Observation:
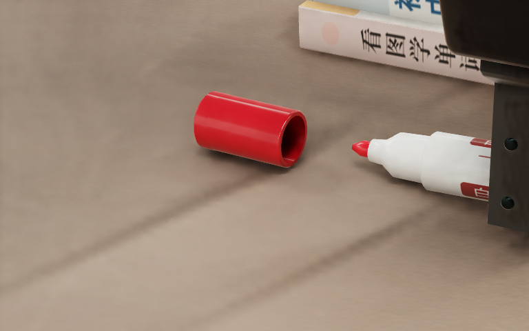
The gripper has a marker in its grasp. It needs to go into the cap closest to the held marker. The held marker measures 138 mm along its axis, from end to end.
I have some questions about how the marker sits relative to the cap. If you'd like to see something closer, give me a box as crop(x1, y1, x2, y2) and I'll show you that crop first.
crop(230, 60, 470, 300)
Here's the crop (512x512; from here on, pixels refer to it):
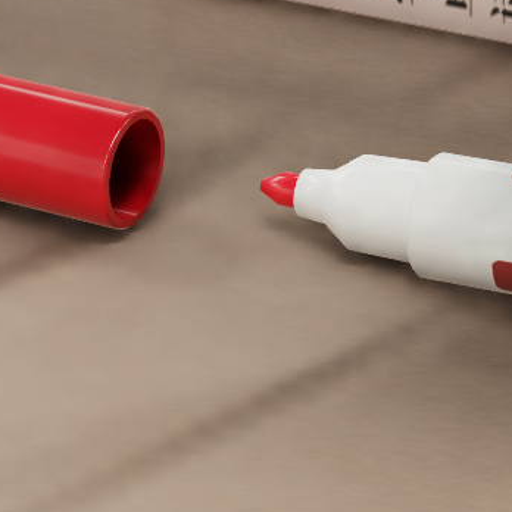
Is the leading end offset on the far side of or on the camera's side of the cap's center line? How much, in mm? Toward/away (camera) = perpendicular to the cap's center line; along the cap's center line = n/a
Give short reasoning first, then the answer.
Leading end at x=262, y=185, cap at x=135, y=169
Gap along the axis ≈ 14.9 mm
Pushed straight in, it lands at x=164, y=162
Its miss has a component of 27.3 px away from the camera
Scale that way ≈ 3.37 px/mm
Offset = 27.3 / 3.37 = 8.1 mm
=> 8.1 mm to the far side
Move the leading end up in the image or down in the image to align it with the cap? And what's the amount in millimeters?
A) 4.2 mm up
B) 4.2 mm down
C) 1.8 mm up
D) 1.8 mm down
D
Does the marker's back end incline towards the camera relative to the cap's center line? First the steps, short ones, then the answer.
Leading end at x=262, y=185
30 mm back along its center line: x=472, y=222
If it were straight, that would be at x=467, y=233
The difference has a component of 3.4 px away from the camera
At about 2.86 px/mm, that's 3.4 / 2.86 = 1.2 mm
Its back end leans asin(1.2 / 30) = 2° that way, so its leading end points towards the camera
=> No
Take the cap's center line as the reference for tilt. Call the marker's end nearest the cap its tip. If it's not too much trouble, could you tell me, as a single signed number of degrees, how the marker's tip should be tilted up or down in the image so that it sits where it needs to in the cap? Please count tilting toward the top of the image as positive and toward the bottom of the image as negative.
+3°
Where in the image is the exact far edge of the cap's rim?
x=158, y=174
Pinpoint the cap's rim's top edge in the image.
x=147, y=118
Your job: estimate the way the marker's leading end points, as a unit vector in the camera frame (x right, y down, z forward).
[-0.89, -0.16, 0.43]
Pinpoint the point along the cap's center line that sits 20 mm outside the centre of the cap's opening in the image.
x=267, y=200
